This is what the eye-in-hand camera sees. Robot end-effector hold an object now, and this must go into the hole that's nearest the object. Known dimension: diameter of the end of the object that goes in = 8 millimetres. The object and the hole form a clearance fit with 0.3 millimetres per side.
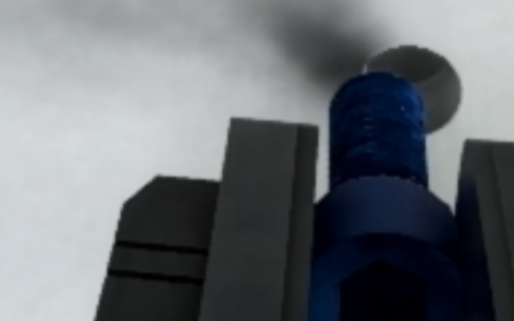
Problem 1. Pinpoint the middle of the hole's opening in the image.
(408, 92)

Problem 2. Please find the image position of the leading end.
(376, 112)

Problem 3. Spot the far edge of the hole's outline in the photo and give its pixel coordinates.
(409, 137)

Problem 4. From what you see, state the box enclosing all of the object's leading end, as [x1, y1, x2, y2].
[328, 70, 423, 153]

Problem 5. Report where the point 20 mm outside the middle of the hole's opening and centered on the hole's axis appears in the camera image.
(414, 222)

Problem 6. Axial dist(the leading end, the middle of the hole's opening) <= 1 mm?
No

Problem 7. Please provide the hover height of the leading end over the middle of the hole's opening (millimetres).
4 mm

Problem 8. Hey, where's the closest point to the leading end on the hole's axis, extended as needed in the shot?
(409, 115)

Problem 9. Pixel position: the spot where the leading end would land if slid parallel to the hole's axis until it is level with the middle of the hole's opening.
(375, 90)

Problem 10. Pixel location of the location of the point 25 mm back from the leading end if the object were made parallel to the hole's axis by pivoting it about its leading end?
(379, 285)

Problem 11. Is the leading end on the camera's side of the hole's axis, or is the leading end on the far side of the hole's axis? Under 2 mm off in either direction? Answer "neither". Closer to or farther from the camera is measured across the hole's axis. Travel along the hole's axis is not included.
neither

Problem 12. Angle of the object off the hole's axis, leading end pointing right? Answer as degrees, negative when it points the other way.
0

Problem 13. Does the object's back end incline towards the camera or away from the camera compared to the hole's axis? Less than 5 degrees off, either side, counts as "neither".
neither

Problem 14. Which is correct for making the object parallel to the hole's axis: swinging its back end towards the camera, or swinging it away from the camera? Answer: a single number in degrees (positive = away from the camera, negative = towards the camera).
1
